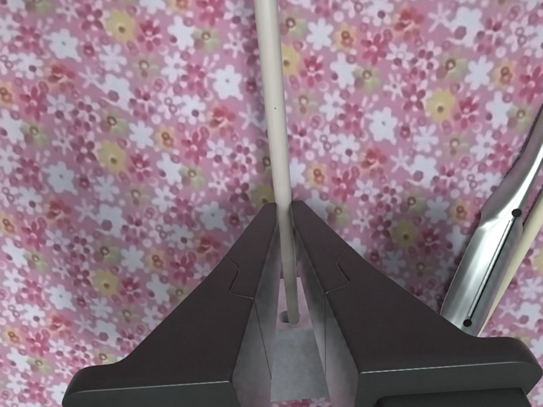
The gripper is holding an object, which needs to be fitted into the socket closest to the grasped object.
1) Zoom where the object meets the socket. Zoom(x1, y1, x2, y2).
zoom(220, 270, 340, 390)
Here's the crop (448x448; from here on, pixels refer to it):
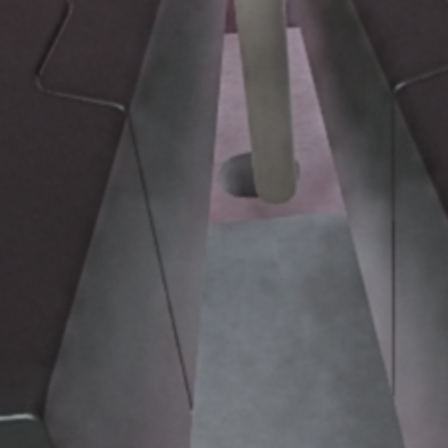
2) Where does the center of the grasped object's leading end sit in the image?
(276, 191)
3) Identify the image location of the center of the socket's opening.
(259, 173)
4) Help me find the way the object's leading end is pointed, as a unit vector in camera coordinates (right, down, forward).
[0.09, 0.88, 0.47]
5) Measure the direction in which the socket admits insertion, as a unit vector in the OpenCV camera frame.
[0.11, 0.95, 0.28]
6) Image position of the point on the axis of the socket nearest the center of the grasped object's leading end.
(256, 153)
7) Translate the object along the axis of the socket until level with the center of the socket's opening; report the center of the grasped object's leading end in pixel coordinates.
(278, 212)
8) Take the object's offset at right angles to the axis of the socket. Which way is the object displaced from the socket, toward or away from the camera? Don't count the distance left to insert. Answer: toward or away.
toward
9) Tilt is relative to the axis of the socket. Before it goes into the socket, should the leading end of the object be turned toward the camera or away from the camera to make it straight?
toward
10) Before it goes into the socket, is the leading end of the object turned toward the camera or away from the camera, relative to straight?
away
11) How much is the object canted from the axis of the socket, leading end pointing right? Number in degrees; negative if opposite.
-1
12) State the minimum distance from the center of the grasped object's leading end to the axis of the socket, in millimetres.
7.8 mm
